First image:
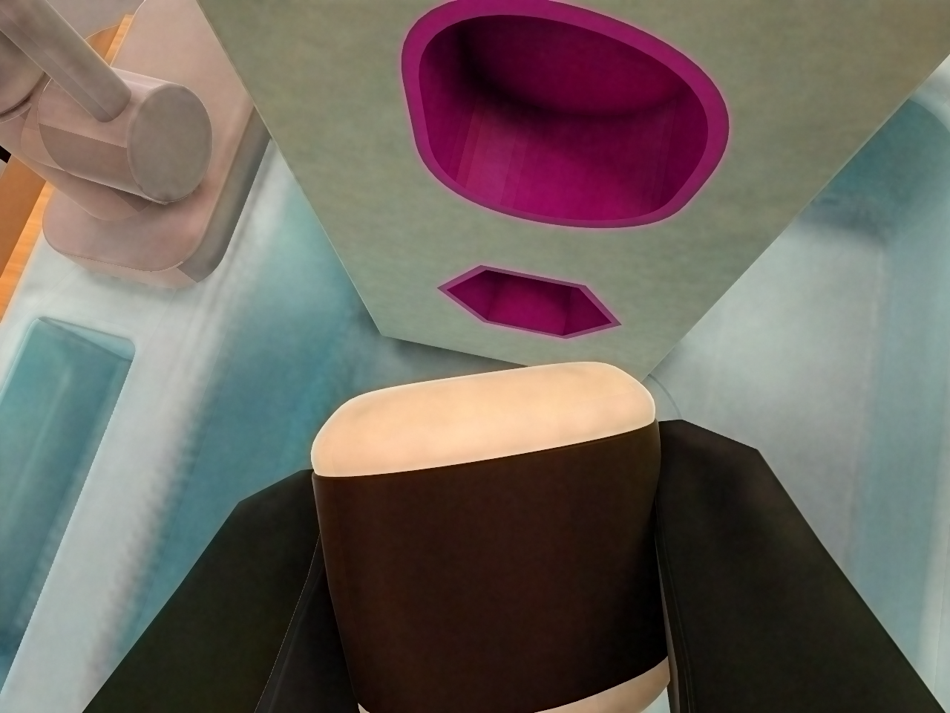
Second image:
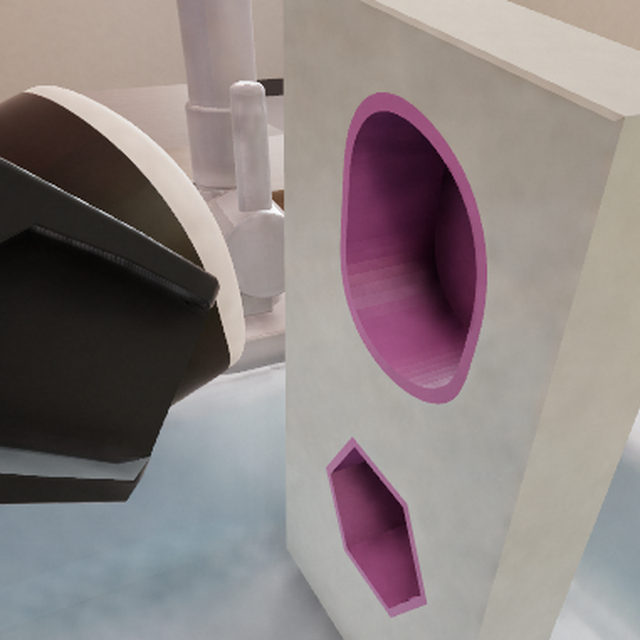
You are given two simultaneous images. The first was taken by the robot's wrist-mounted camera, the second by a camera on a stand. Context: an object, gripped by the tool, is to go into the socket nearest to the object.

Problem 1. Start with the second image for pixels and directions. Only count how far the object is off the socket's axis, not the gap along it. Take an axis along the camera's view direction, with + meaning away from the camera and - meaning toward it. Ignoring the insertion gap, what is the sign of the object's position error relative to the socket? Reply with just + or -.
-
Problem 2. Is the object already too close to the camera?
Yes
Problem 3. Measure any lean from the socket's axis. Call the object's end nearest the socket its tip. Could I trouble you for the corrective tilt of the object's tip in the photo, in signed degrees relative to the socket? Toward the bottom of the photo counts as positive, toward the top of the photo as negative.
+22°
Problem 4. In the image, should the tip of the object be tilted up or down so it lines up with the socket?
down
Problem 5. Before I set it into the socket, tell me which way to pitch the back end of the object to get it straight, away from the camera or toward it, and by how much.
Away from the camera by 11°
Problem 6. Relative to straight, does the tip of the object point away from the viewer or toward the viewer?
away
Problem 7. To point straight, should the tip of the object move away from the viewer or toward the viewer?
toward
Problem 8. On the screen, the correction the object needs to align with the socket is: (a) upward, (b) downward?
(b) downward
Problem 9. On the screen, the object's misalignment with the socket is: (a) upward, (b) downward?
(a) upward
